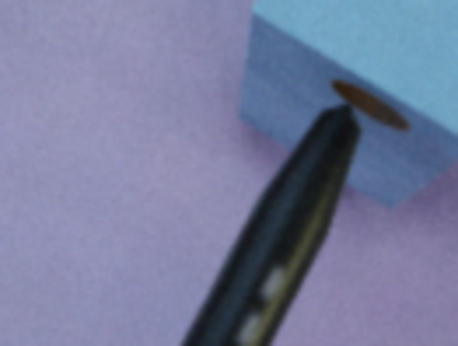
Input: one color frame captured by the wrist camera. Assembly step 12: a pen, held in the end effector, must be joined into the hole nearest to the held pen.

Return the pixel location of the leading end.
(350, 102)
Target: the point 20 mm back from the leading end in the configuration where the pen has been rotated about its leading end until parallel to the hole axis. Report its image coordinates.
(270, 231)
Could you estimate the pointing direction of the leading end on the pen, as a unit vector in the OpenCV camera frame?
[0.46, -0.88, 0.09]
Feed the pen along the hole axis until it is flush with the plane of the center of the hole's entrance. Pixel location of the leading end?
(356, 93)
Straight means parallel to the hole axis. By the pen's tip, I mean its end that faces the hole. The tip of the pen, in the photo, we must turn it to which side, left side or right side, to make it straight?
right
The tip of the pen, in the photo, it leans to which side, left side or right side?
left
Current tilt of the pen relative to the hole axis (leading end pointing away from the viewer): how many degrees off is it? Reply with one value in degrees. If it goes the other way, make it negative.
4
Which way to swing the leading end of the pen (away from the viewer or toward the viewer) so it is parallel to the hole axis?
toward
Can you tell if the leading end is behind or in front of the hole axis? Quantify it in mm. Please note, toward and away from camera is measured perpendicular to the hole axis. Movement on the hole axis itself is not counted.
Hard to tell from this view: probably between 4.0 mm in front and 6.0 mm behind. I'd look again from closer, or from another side.
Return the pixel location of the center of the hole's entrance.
(369, 105)
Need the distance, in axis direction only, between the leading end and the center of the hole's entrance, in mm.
1.4
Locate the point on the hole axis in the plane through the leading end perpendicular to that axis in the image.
(364, 114)
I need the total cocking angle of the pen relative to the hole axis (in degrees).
6
